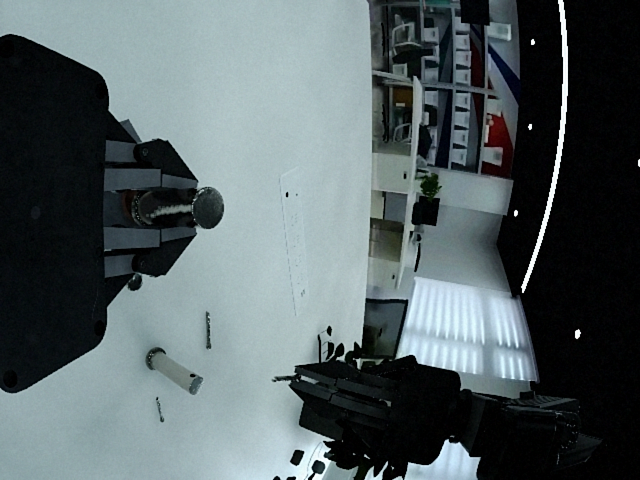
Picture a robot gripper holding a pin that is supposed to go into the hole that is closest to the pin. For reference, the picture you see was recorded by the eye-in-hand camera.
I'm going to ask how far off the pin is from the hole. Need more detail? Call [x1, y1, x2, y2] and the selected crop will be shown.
[100, 120, 270, 290]
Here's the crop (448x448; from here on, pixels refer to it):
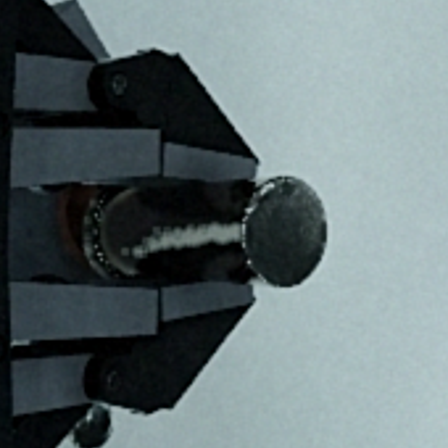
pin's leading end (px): [127, 230]
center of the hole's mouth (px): [111, 208]
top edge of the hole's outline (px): [120, 155]
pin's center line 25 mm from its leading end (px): [176, 231]
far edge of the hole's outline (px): [152, 215]
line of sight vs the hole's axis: 31°
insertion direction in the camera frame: [-0.92, -0.16, 0.37]
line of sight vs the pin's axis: 26°
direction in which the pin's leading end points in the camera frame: [-0.87, -0.09, 0.48]
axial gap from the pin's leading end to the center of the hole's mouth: 13.1 mm
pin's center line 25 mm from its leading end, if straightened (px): [186, 240]
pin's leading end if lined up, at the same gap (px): [138, 212]
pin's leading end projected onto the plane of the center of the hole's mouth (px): [101, 226]
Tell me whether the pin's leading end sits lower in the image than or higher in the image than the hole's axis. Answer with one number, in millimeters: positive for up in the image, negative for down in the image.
-4.8
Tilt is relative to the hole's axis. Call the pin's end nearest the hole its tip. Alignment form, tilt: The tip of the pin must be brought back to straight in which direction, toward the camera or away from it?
The tip must be brought back 7° toward the camera.
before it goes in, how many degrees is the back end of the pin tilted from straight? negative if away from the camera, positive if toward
+7°
